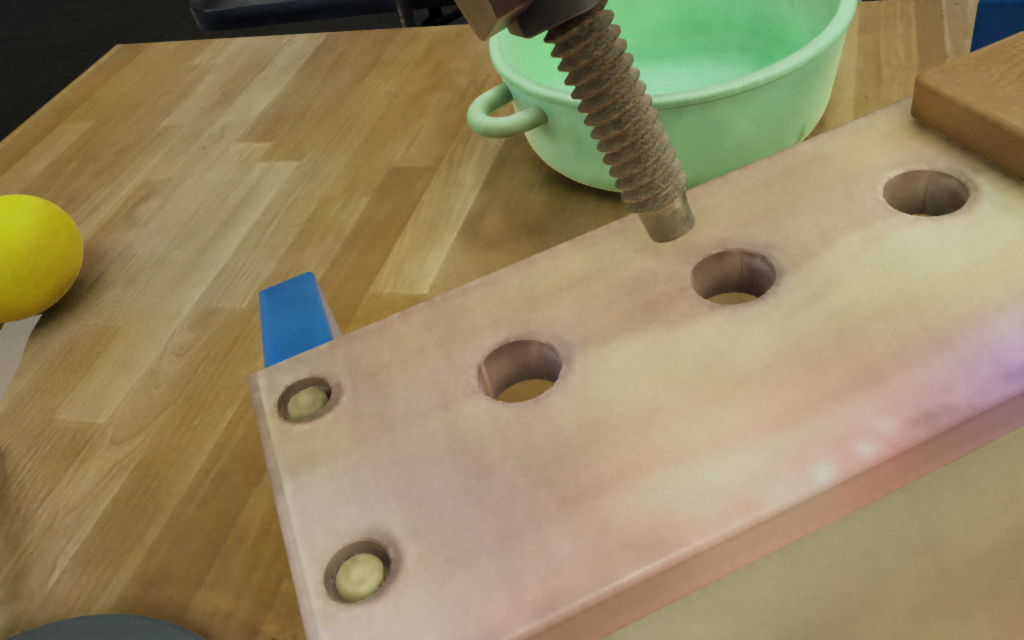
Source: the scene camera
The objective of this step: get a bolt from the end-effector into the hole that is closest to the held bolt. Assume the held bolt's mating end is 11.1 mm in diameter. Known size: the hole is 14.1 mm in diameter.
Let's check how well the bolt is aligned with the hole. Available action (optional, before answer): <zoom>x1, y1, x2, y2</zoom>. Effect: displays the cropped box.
<zoom>480, 10, 810, 340</zoom>
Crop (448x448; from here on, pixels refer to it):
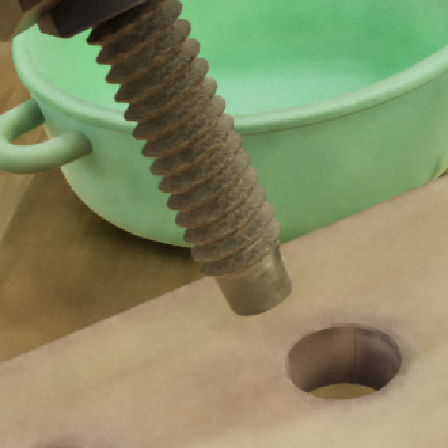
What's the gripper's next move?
Swing the bolt's upper end 18° to the right and 11° toward the viewer, pivoting on its bottom. Move the bolt 9 mm to the right and 4 mm toward the viewer. Then push it straight in.
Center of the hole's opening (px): (341, 360)
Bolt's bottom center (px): (263, 299)
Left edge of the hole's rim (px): (284, 364)
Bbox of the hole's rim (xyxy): [285, 324, 398, 398]
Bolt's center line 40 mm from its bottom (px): (126, 10)
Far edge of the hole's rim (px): (338, 324)
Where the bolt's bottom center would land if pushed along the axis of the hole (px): (267, 345)
